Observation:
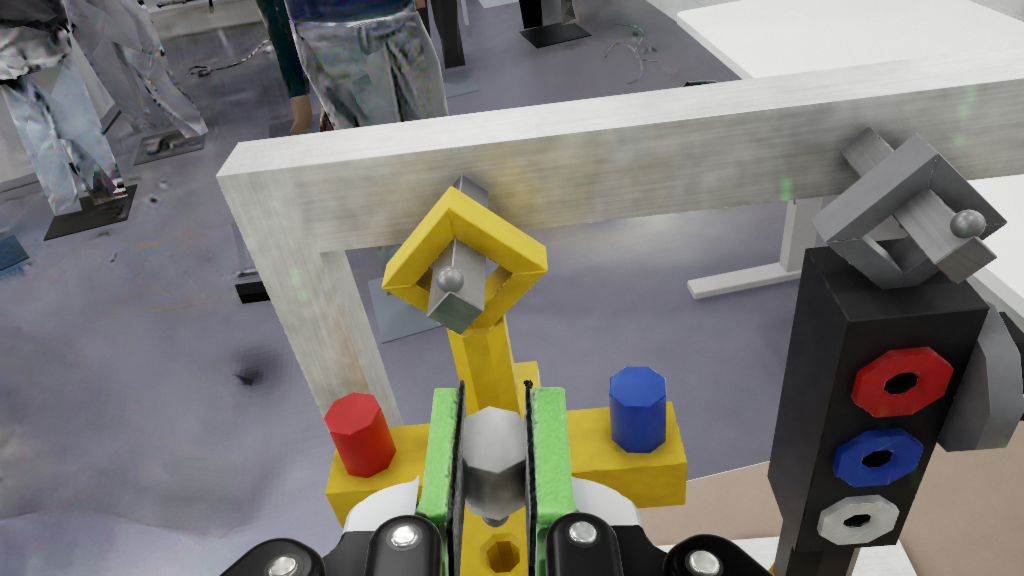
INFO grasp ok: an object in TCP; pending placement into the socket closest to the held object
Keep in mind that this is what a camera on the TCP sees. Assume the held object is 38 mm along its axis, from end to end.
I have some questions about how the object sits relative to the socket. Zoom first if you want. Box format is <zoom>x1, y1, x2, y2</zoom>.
<zoom>410, 366, 620, 576</zoom>
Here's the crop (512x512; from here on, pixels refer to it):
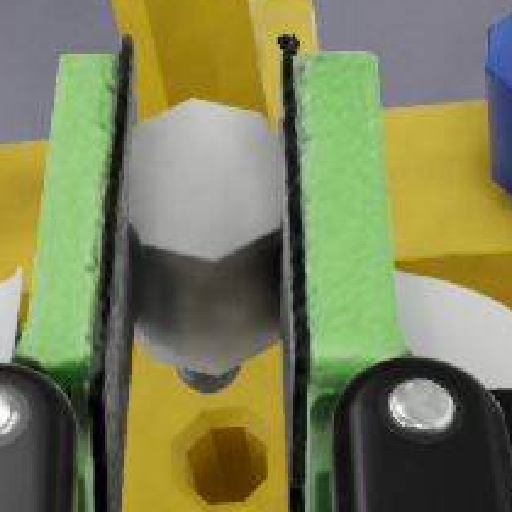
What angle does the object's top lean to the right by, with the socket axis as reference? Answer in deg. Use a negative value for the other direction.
6
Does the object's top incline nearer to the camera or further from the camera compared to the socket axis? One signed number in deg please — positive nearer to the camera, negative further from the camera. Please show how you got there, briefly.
Leading end at (208, 378)
30 mm back along its center line: (204, 223)
If it were straight, that would be at (163, 193)
The difference has a component of 36.9 px nearer to the camera
At about 8.6 px/mm, that's 36.9 / 8.6 = 4.3 mm
Its top leans asin(4.3 / 30) = 8° that way, so its leading end points further from the camera
Final answer: 8
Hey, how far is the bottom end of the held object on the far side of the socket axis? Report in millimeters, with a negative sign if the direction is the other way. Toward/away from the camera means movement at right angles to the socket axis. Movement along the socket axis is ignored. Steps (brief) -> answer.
Leading end at (208, 378), socket at (224, 457)
Gap along the axis ≈ 15.5 mm
Pushed straight in, it lands at (228, 459)
Its miss has a component of 3.1 px nearer to the camera
Scale that way ≈ 8.3 px/mm
Offset = 3.1 / 8.3 = 0.4 mm
Final answer: -0.4
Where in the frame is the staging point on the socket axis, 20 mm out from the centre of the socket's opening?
(198, 351)
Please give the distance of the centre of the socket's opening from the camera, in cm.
19.6 cm
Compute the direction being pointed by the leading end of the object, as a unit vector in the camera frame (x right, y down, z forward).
[0.00, 0.71, 0.70]
